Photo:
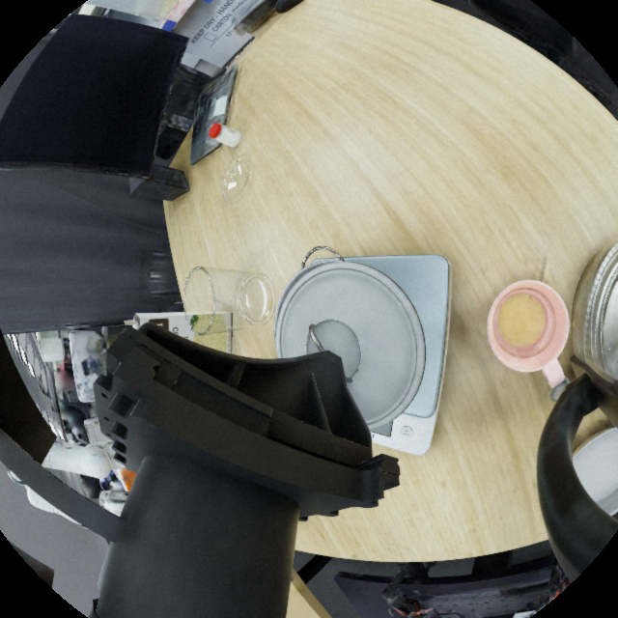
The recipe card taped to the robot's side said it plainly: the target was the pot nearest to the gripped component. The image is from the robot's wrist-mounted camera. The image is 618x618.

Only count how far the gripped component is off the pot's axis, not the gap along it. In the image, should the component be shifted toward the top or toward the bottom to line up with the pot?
Toward the top
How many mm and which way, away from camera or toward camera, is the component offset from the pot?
20.2 mm toward the camera.
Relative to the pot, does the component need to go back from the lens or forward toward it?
Back from the lens, 20.2 mm.
